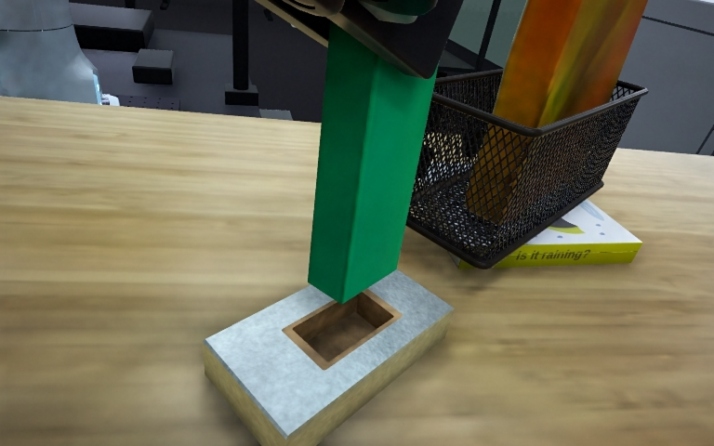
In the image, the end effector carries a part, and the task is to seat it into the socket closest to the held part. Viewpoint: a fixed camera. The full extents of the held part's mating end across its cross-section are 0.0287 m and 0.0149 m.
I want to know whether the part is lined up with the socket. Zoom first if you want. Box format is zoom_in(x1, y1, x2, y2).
zoom_in(150, 0, 580, 430)
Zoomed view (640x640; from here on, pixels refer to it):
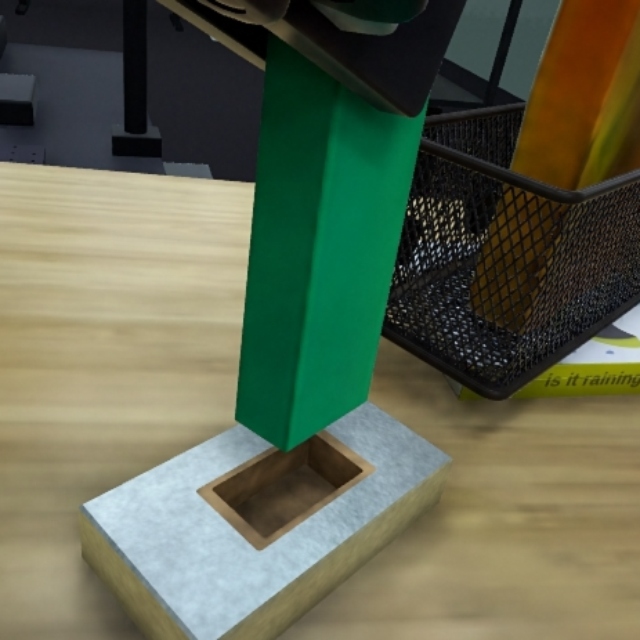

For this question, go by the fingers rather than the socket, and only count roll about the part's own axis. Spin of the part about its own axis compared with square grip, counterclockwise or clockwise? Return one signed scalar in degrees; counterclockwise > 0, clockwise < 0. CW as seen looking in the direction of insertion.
+1

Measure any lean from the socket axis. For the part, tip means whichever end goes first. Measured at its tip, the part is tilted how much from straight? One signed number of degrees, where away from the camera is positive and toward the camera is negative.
-4°

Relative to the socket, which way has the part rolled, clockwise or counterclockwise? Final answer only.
Counterclockwise

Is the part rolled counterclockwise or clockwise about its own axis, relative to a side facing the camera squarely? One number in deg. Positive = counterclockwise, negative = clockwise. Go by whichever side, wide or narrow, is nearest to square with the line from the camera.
-36

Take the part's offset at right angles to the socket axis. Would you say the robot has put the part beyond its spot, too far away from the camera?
Yes

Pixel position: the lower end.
(303,410)

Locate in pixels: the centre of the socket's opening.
(290,479)

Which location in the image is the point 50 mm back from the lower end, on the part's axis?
(337,191)

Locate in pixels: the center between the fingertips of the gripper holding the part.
(369,34)

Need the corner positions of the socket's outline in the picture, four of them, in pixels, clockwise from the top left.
(210,488), (311,430), (364,470), (264,539)

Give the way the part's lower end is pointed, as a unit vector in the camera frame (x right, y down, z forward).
[-0.13, 0.87, 0.48]

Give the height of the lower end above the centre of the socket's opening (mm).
13.1 mm

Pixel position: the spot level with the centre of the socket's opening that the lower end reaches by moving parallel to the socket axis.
(296,454)

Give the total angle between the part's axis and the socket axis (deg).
4°
